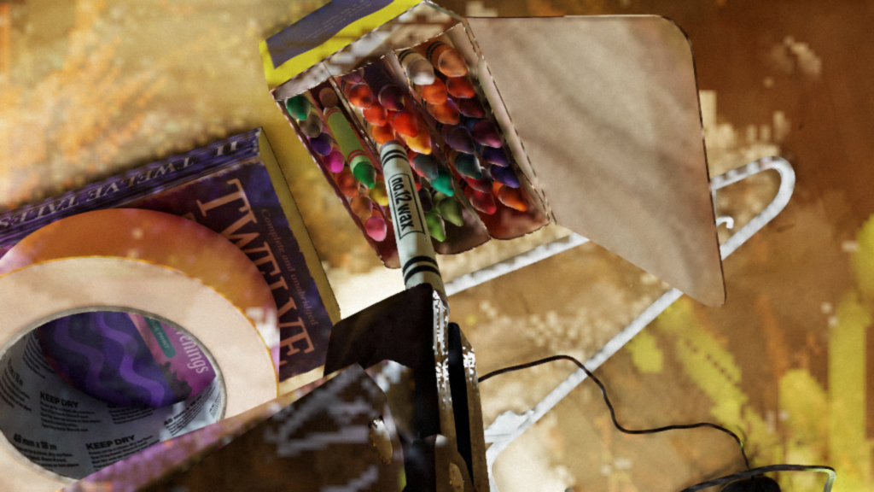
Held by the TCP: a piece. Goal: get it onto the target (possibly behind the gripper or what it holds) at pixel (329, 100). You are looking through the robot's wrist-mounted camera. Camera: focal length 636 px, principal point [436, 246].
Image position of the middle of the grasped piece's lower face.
[392, 151]

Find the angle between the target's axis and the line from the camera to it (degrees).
16

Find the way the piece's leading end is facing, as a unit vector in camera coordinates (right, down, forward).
[-0.15, -0.51, 0.84]

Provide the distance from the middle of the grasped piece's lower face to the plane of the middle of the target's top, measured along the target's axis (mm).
97.0

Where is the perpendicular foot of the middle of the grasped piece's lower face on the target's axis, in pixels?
[375, 181]

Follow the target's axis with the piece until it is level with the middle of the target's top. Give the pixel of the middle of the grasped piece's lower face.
[341, 78]

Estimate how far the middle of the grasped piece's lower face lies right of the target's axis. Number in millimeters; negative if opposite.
5.8

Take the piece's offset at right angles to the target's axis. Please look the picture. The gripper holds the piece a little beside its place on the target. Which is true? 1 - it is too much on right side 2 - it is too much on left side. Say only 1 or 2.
1

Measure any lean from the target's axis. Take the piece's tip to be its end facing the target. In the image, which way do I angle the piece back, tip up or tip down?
Tip down

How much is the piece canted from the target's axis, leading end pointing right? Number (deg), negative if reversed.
8

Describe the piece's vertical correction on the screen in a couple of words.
Move it down

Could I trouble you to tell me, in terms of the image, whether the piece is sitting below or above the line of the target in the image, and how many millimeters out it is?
Above, 9.1 mm
